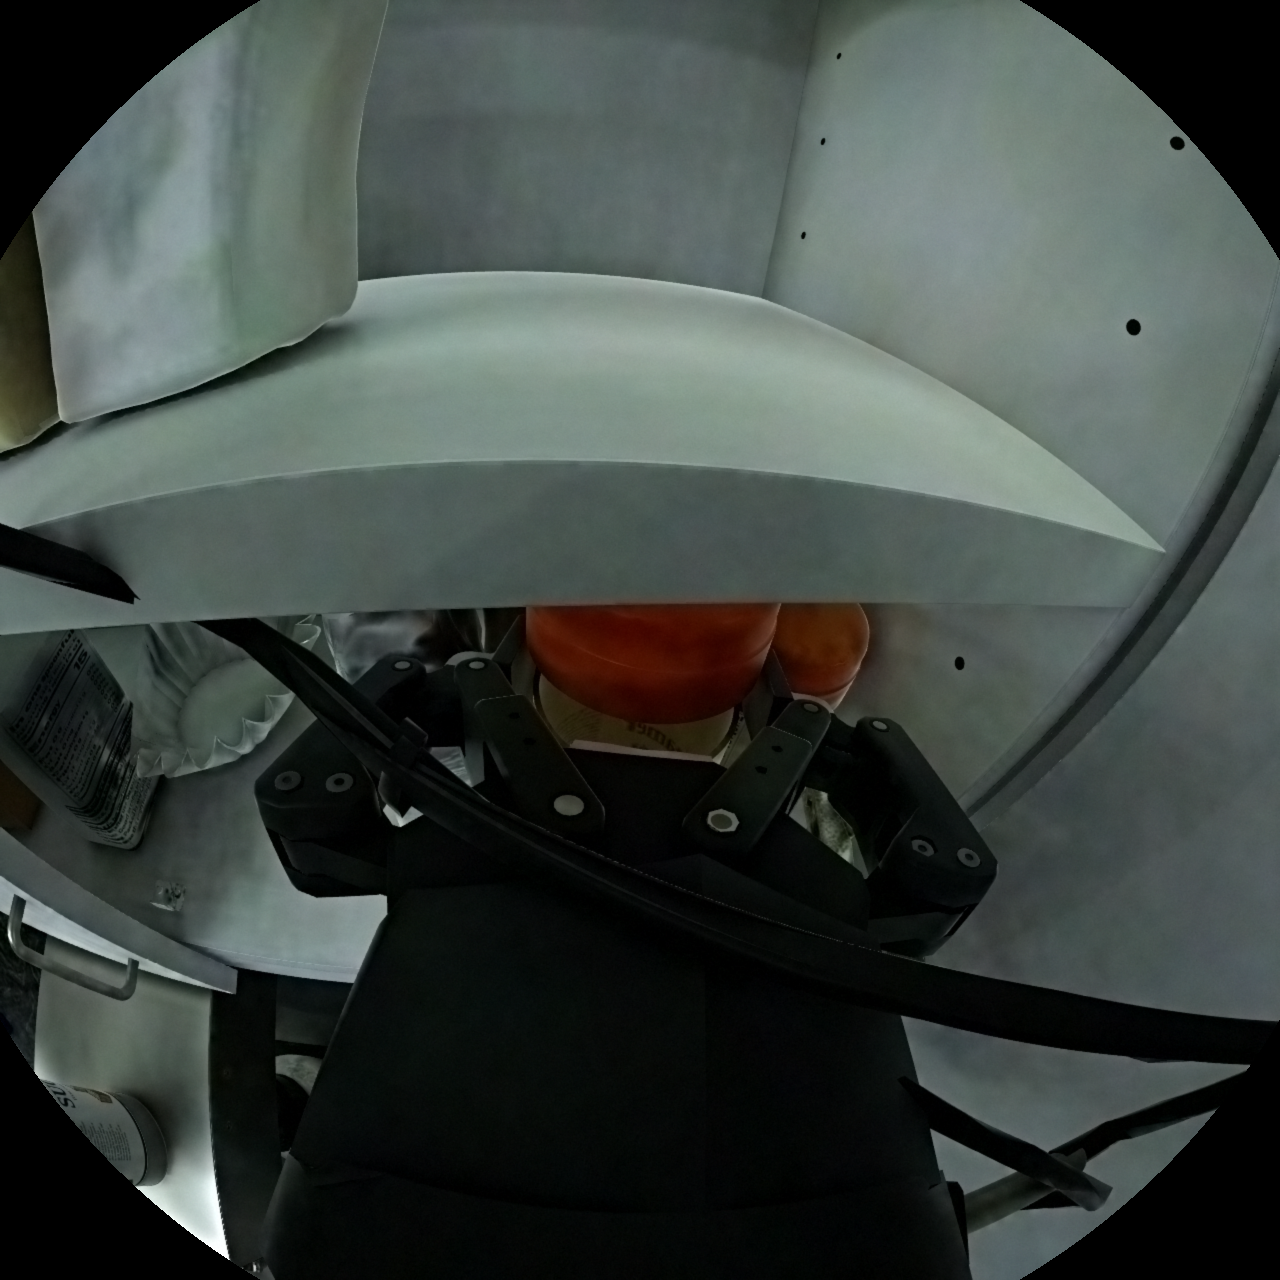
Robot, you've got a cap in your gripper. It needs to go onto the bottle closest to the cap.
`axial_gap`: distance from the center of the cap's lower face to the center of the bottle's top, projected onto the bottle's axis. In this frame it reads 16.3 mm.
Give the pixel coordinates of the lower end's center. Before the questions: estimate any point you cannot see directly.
[645, 636]

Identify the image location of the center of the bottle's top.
[637, 686]

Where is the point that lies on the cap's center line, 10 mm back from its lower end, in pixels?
[650, 610]

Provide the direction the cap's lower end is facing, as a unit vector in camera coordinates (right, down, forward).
[-0.14, 0.79, 0.60]

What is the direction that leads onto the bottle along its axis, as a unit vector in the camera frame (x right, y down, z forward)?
[-0.13, 0.71, 0.69]

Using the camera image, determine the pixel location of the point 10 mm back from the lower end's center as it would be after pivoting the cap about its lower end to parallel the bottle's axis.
[649, 612]

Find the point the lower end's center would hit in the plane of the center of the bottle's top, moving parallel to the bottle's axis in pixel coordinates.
[638, 671]

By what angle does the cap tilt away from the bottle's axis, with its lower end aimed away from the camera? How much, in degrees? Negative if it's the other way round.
-7

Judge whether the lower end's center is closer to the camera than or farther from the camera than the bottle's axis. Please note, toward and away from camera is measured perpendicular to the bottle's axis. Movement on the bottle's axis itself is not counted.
farther

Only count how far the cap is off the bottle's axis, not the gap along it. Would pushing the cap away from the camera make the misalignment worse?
Yes
